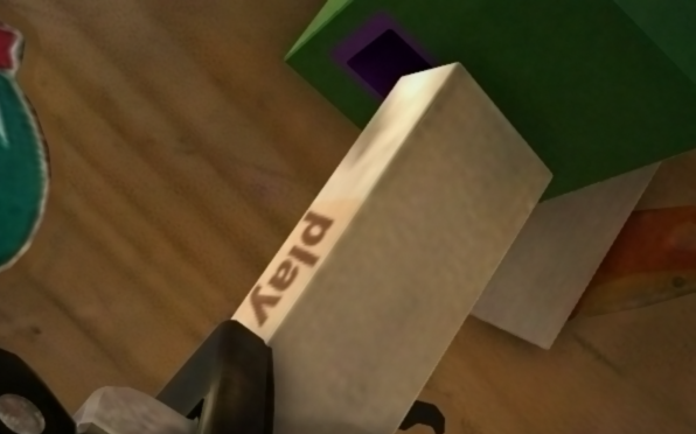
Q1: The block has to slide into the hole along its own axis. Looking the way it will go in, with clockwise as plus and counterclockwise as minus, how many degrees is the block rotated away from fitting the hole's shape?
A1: +11°

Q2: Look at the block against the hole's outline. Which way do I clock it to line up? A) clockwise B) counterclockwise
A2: B

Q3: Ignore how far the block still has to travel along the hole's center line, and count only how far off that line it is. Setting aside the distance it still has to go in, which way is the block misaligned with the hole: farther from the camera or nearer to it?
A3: Nearer

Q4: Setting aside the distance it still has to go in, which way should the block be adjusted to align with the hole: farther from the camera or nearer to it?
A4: Farther

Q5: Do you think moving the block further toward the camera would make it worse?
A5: Yes

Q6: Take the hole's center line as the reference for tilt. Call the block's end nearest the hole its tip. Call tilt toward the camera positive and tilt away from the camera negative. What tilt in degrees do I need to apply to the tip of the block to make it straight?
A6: -5°

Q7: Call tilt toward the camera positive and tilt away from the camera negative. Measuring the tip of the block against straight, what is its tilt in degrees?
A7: +5°

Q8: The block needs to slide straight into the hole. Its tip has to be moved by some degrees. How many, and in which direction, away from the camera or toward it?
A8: 5 degrees, away from the camera.

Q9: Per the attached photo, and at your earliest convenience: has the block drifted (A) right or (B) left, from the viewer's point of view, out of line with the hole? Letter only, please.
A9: A

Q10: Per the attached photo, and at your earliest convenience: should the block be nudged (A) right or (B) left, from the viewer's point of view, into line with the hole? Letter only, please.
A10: B

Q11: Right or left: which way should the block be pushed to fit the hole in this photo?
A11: It should be pushed to the left.
